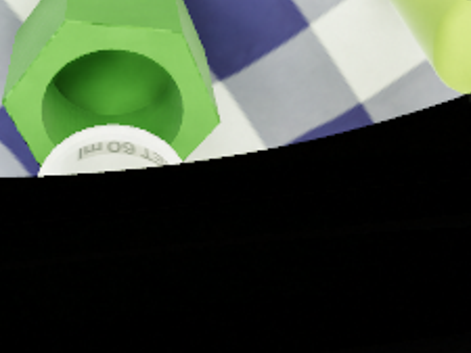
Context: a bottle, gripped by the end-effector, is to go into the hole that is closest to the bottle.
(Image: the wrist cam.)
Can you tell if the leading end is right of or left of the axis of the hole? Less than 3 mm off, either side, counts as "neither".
neither
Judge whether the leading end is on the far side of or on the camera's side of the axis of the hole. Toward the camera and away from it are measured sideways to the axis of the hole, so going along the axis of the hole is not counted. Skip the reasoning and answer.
Far side
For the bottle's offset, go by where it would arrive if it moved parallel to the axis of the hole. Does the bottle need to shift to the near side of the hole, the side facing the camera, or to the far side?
near
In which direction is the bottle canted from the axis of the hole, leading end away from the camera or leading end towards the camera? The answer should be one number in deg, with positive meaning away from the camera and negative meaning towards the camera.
13
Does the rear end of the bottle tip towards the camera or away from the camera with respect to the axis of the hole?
Towards
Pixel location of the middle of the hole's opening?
(112, 112)
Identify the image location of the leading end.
(112, 198)
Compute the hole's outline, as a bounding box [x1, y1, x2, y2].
[41, 49, 182, 170]
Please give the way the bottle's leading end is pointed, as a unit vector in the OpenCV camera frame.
[-0.01, -0.49, 0.87]
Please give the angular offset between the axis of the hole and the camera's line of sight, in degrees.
31
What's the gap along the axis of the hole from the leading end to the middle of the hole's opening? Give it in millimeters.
39.0 mm
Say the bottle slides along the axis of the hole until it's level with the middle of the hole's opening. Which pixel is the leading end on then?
(111, 125)
